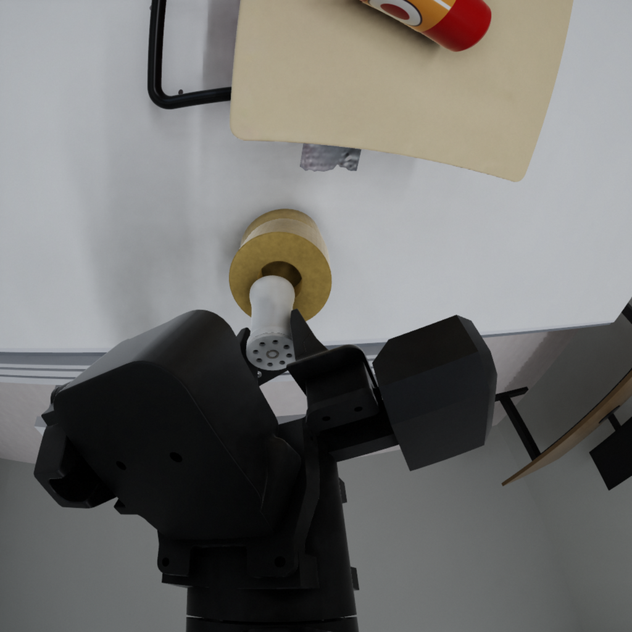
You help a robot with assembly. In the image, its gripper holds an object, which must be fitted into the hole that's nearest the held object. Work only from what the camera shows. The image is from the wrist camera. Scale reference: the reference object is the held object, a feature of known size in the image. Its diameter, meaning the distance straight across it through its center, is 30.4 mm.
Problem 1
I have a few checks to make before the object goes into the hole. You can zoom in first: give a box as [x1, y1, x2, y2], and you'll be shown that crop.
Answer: [200, 220, 330, 350]
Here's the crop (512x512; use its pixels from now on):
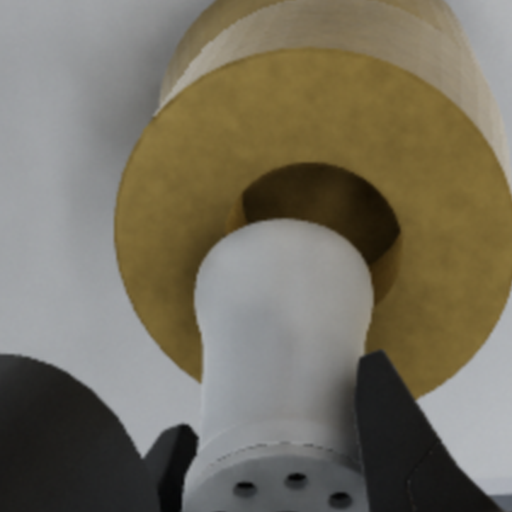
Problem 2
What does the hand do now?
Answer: Tilt the object's tail end 9° left and 11° toward the camera, pivoting on its leading end. Shift the object 3.1 mm right and 6.9 mm toward the camera. Then push it straight in.
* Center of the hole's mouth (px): [312, 247]
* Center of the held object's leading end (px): [283, 286]
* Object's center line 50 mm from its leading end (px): [285, 500]
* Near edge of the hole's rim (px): [334, 165]
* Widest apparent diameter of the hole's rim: 179 px
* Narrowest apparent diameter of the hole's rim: 163 px
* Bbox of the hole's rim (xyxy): [224, 162, 402, 327]
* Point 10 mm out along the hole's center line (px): [306, 271]
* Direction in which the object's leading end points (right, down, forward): [-0.10, -0.66, 0.74]
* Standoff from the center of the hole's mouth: 3.7 mm
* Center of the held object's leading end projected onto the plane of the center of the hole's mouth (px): [286, 277]
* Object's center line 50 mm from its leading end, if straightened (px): [242, 441]
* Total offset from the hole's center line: 7.6 mm
